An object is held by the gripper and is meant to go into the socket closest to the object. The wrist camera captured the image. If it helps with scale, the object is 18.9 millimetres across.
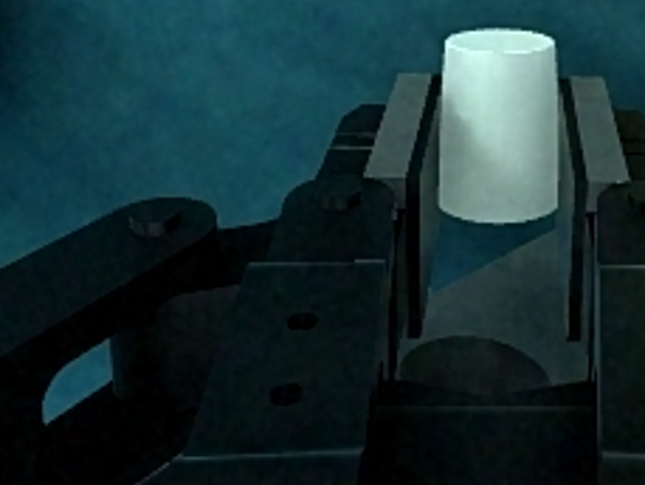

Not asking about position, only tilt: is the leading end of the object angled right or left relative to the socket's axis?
Right
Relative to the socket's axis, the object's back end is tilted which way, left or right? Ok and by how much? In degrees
9° left
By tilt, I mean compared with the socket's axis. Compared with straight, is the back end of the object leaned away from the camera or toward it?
Away from the camera
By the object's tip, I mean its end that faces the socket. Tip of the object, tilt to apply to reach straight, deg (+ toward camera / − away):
-5°
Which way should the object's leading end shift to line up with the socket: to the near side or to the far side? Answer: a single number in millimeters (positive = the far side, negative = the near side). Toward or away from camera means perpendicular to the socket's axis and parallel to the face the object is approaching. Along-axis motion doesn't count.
-15
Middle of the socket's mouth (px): [475, 384]
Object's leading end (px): [498, 199]
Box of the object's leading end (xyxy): [435, 177, 561, 224]
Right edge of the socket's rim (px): [553, 397]
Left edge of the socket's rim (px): [396, 370]
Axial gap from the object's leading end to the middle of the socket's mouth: 21 mm
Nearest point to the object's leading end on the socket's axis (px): [498, 252]
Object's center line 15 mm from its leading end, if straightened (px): [514, 107]
